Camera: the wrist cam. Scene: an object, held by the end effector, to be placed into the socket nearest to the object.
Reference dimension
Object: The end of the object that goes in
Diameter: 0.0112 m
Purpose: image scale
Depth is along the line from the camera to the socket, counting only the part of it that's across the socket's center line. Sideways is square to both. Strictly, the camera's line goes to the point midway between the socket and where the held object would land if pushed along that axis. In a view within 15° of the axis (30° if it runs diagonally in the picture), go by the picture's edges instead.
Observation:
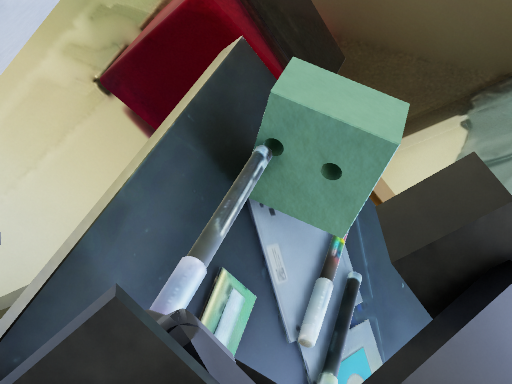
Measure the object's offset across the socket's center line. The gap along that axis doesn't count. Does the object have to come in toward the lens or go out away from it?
in
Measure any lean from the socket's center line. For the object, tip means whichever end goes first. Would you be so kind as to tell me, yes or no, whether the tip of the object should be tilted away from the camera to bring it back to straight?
No
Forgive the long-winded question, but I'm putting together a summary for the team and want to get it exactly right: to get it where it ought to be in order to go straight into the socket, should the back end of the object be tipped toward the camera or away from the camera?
Away
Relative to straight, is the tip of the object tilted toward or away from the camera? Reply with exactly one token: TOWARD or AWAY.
AWAY
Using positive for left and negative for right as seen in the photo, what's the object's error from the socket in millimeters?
+3.4 mm
